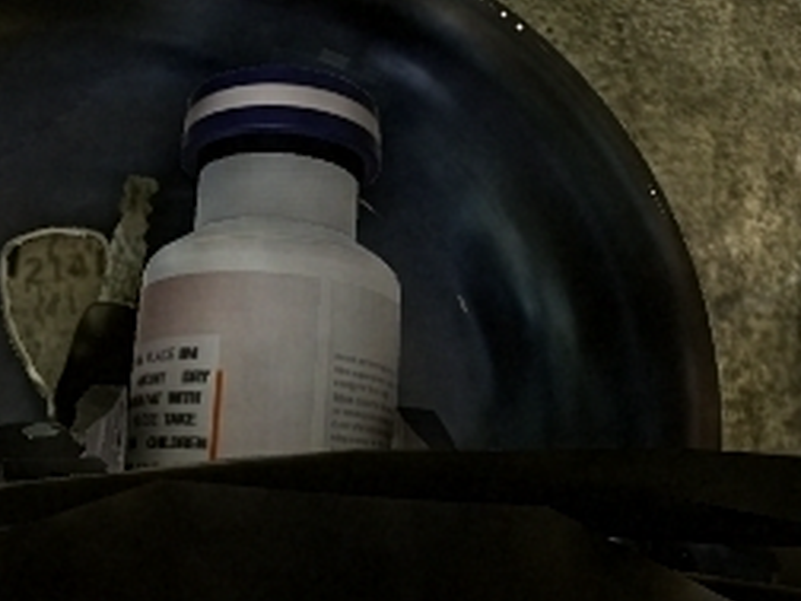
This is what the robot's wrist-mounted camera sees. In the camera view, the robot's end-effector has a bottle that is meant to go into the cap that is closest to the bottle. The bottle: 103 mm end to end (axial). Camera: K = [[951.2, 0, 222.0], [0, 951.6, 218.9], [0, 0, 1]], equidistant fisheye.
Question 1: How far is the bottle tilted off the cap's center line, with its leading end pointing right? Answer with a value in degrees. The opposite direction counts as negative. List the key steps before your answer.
Leading end at (278, 183)
50 mm back along its center line: (260, 435)
If it were straight, that would be at (262, 435)
The difference has a component of 1.5 px left
At about 5.39 px/mm, that's 1.5 / 5.39 = 0.3 mm
Its tail end leans asin(0.3 / 50) = 0° that way
Final answer: 0
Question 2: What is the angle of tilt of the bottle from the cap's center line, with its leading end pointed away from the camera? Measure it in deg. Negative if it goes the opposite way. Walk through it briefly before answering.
If it were straight, the bottle would be seen about 69° from end-on
It's seen about 69° from end-on
Its tail end leans 69 - 69 = 0°
Final answer: 0
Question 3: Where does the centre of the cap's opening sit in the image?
(280, 168)
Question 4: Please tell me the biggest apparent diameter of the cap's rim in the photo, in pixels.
175
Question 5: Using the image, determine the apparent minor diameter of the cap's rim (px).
67
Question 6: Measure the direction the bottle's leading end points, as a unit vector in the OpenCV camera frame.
[0.08, -0.94, 0.32]
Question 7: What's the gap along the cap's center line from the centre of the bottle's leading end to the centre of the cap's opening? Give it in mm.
2.6 mm
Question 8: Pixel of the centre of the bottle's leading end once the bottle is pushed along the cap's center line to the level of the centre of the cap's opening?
(279, 171)
